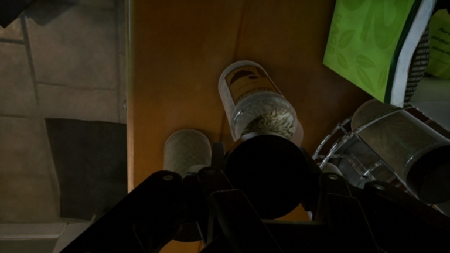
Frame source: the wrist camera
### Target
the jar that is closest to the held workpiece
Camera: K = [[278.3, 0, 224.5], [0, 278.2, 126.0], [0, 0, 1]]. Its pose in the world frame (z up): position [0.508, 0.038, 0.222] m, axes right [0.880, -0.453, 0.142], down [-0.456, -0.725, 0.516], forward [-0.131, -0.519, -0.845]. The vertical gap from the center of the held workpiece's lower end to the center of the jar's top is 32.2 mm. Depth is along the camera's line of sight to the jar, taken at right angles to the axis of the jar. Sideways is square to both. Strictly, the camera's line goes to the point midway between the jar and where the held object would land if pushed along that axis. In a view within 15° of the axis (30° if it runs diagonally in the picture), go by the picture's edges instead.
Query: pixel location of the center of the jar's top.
[266, 131]
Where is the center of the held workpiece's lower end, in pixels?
[261, 171]
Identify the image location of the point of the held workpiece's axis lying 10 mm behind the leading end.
[265, 177]
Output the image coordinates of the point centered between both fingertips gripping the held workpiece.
[256, 158]
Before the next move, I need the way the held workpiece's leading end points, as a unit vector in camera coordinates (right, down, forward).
[-0.07, -0.13, 0.99]
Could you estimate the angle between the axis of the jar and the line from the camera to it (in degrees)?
36.3°
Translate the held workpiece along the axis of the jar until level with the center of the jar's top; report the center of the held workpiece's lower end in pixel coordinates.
[249, 138]
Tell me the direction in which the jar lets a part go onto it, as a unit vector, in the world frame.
[0.00, 0.00, -1.00]
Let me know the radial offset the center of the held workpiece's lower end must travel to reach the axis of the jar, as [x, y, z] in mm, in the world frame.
[12.1, -0.9, 0.0]
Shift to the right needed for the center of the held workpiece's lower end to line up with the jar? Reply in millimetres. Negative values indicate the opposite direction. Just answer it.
12.1
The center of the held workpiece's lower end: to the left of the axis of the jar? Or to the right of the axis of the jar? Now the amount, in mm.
left, 12.1 mm
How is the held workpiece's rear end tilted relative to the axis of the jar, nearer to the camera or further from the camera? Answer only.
nearer
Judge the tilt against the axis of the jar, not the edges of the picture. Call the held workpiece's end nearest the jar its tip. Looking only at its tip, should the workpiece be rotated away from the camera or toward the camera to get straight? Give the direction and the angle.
Toward the camera, 23.5°
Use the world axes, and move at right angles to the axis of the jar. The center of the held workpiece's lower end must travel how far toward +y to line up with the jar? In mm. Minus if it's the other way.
-0.9
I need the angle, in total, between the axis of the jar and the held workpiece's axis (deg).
24.3°
